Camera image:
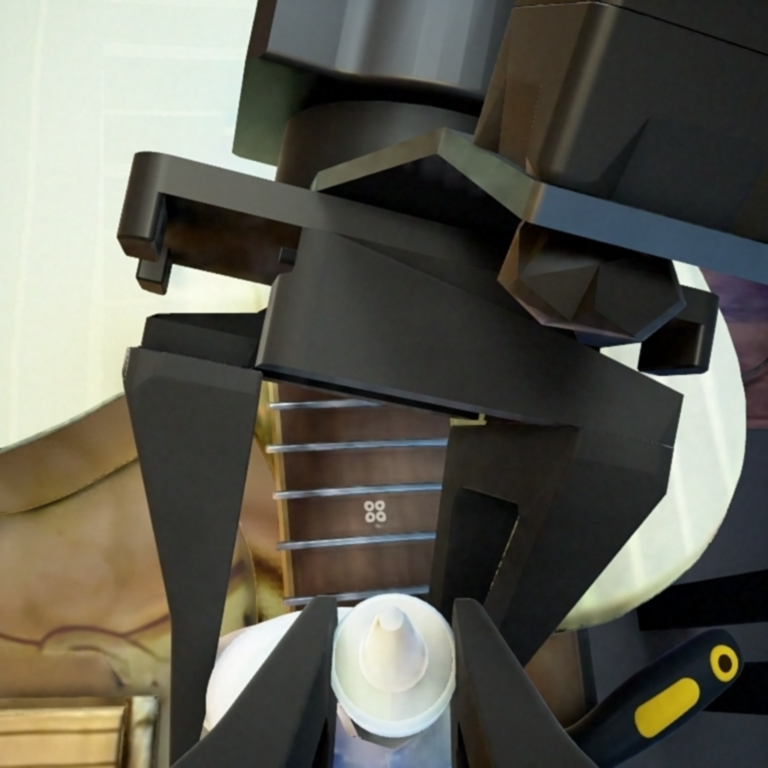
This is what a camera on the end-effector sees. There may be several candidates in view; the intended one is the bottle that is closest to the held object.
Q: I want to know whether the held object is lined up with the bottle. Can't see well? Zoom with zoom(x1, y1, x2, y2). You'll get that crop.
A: zoom(200, 358, 610, 768)
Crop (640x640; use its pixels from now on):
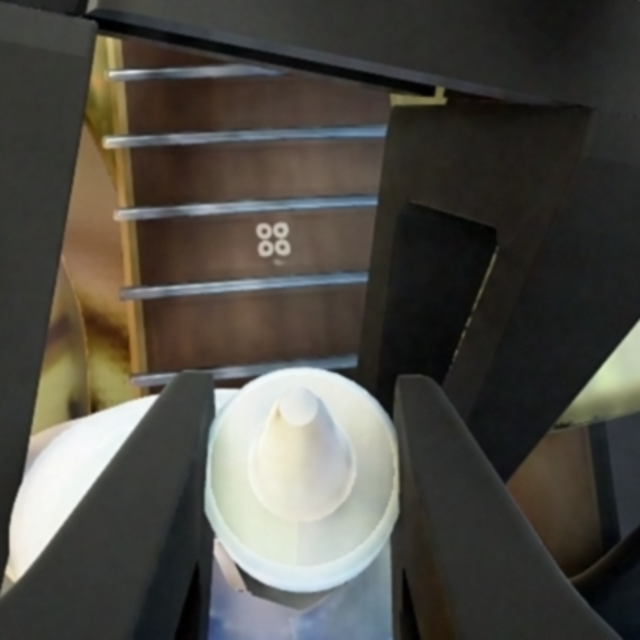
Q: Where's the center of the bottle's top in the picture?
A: [295, 533]
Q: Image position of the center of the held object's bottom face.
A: [303, 488]
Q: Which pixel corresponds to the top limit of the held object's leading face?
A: [306, 392]
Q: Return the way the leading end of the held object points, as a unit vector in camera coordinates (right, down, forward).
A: [0.02, 0.45, 0.89]
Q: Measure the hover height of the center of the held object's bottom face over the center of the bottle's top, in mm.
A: 3.9
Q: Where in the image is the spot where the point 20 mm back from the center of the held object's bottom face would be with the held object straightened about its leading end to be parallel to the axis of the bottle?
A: [379, 487]
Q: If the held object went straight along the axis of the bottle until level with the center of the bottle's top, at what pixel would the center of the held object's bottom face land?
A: [291, 488]
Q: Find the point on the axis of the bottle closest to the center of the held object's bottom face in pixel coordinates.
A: [307, 534]
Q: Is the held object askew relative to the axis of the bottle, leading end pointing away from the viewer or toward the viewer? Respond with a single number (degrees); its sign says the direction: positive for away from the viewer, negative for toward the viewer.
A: 17
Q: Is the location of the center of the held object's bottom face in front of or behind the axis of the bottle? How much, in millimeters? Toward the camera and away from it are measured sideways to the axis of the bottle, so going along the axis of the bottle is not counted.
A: 0.5 mm in front
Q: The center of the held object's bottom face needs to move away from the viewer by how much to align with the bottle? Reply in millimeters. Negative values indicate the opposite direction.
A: 0.5
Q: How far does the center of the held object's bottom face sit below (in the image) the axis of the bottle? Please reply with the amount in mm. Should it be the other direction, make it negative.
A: -3.6
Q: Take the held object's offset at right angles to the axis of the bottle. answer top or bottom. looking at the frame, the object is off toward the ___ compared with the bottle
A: top
